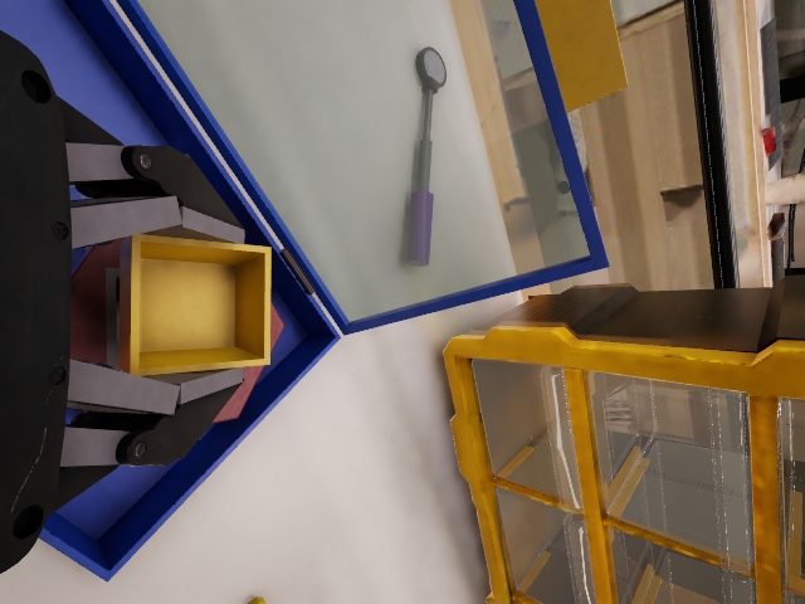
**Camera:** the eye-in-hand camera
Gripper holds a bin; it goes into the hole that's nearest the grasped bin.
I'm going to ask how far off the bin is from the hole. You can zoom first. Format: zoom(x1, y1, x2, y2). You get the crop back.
zoom(0, 110, 300, 410)
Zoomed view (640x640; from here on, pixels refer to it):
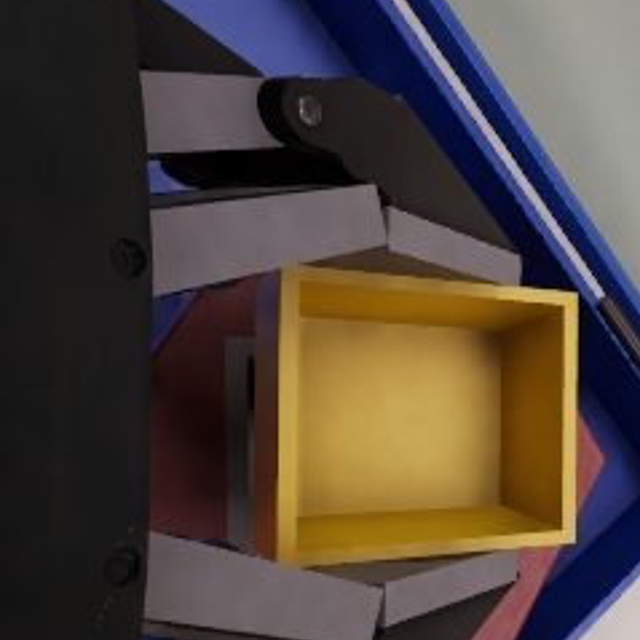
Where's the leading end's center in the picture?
[400, 417]
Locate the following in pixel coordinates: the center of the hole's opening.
[384, 471]
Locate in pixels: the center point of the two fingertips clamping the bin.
[453, 417]
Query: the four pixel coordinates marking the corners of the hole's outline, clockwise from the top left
[247, 354], [495, 362], [498, 568], [250, 602]
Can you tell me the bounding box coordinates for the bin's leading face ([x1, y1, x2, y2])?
[252, 284, 523, 549]
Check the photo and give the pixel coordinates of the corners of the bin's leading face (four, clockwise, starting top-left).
[255, 284], [523, 307], [521, 528], [252, 549]
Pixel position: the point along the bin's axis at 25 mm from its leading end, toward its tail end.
[437, 416]
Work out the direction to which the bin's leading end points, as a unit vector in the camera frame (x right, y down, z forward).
[-0.65, 0.01, 0.76]
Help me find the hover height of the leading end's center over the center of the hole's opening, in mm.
25.0 mm
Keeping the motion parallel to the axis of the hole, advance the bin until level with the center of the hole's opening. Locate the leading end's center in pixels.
[361, 417]
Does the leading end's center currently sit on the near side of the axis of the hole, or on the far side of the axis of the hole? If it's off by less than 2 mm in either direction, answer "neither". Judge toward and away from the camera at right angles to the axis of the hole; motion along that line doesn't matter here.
near side
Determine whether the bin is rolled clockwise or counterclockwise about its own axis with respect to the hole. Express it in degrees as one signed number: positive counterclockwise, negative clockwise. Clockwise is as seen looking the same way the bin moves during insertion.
-1
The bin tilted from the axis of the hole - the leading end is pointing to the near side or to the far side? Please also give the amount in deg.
far side, 4°
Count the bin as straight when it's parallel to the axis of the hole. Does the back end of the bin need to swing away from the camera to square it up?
Yes
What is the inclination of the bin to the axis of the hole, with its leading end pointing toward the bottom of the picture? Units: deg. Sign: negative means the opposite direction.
0
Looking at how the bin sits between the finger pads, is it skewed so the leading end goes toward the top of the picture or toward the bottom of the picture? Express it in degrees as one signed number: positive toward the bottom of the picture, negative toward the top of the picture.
0
